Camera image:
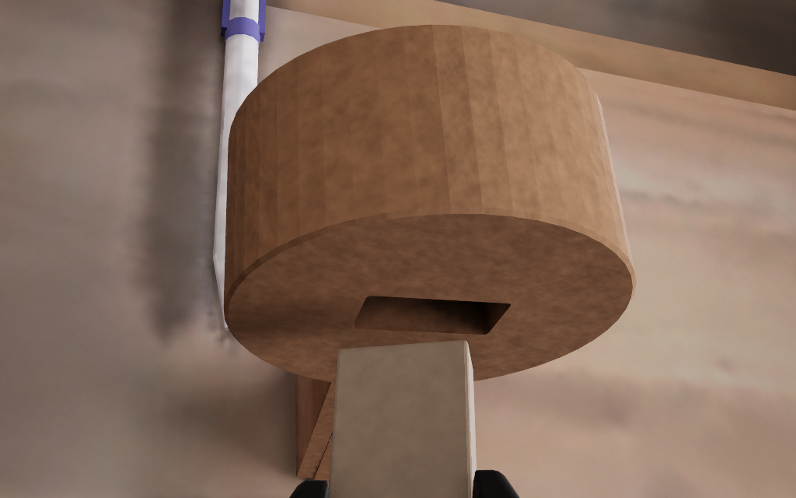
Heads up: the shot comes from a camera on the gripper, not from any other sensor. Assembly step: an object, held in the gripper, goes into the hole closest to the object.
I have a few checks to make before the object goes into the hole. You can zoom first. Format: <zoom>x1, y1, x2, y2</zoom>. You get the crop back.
<zoom>120, 98, 520, 498</zoom>
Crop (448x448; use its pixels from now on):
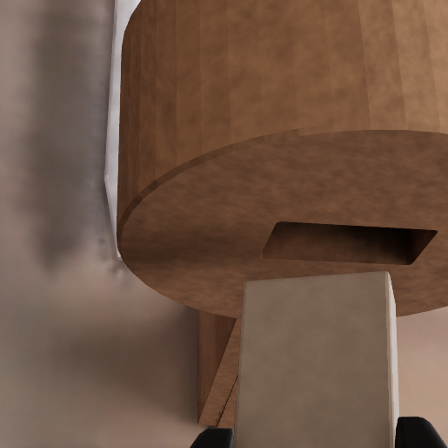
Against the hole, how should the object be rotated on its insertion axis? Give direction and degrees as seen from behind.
Clockwise 23°
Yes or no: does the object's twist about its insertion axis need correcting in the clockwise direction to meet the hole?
Yes
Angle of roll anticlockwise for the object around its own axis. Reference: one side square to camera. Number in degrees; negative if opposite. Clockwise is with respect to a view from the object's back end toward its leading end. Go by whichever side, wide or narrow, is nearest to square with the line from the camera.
9
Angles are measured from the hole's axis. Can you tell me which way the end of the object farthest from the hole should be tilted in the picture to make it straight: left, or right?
Right
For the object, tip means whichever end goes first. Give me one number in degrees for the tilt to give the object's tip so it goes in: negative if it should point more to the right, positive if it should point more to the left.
+4°
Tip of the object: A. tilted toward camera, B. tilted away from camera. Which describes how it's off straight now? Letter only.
B
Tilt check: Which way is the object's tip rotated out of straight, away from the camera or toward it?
The tip is rotated 10° away from the camera.
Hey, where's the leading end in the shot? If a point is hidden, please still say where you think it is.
(320, 291)
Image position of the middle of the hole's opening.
(347, 244)
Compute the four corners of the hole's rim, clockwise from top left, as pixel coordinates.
(277, 221), (439, 230), (411, 265), (258, 258)
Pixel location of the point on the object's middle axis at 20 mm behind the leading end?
(318, 443)
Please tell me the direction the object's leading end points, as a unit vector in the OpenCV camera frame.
[0.02, -0.78, 0.62]
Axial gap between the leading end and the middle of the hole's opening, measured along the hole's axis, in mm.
6.4 mm
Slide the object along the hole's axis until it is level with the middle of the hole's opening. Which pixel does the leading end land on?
(317, 245)
